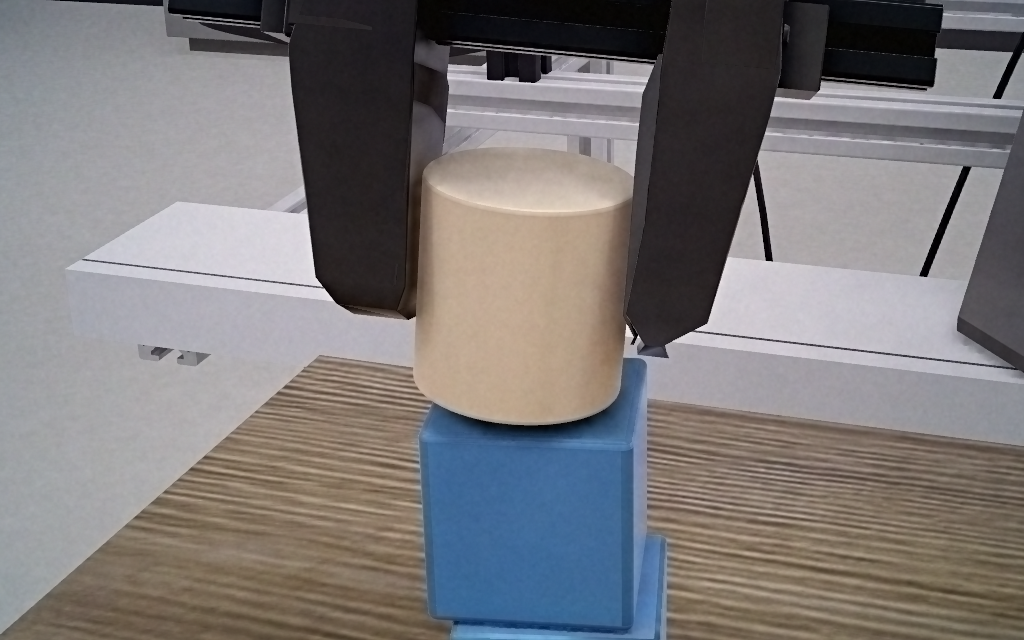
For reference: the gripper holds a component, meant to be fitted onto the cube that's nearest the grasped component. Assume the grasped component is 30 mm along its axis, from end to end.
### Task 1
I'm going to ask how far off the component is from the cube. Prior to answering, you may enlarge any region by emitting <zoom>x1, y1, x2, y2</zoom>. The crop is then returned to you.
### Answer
<zoom>280, 60, 780, 560</zoom>
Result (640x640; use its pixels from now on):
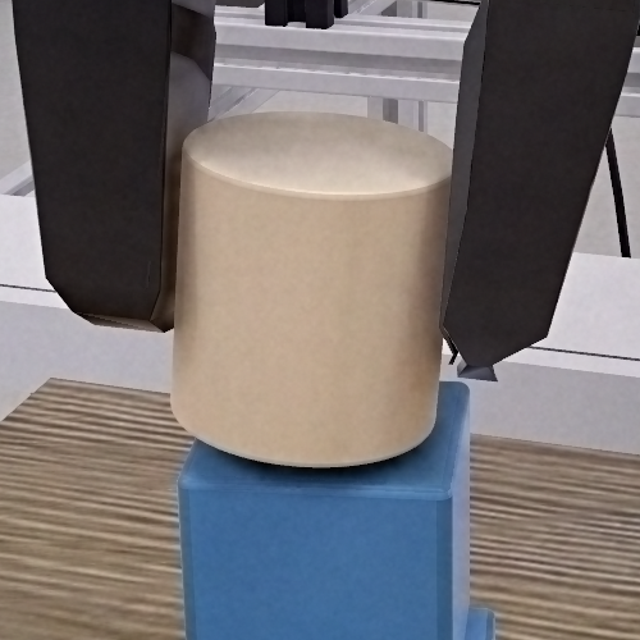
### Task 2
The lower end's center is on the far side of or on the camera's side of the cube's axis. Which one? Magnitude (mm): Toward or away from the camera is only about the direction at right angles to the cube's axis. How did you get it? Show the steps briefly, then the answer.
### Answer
Lower end at [302, 411], cube at [328, 426]
Gap along the axis ≈ 3.0 mm
Pushed straight on, it lands at [303, 437]
Its miss has a component of 9.9 px towards the camera
Scale that way ≈ 3.92 px/mm
Offset = 9.9 / 3.92 = 2.5 mm
=> Camera's side, 2.5 mm
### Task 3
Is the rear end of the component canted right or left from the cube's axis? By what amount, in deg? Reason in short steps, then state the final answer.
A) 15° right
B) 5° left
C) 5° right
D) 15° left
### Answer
Lower end at [302, 411]
20 mm back along its center line: [315, 238]
If it were straight, that would be at [297, 239]
The difference has a component of 17.8 px right
At about 9.52 px/mm, that's 17.8 / 9.52 = 1.9 mm
Its rear end leans asin(1.9 / 20) = 5° that way, so its lower end points left
=> C
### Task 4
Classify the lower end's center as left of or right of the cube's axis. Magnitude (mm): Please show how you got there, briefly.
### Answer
Lower end at [302, 411], cube at [328, 426]
Gap along the axis ≈ 3.0 mm
Pushed straight on, it lands at [303, 437]
Its miss has a component of 25.6 px left
Scale that way ≈ 9.12 px/mm
Offset = 25.6 / 9.12 = 2.8 mm
=> Left, 2.8 mm
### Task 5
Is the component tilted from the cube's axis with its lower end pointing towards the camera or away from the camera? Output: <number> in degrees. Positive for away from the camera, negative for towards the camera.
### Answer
-1
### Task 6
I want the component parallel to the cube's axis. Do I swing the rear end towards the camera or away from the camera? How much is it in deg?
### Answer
Towards, 1°
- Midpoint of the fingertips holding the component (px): [304, 343]
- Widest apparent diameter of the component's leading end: 265 px
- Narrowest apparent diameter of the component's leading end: 108 px
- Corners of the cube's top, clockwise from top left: [220, 369], [472, 378], [452, 491], [171, 479]
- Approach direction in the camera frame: [0.03, 0.92, 0.39]
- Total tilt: 5°
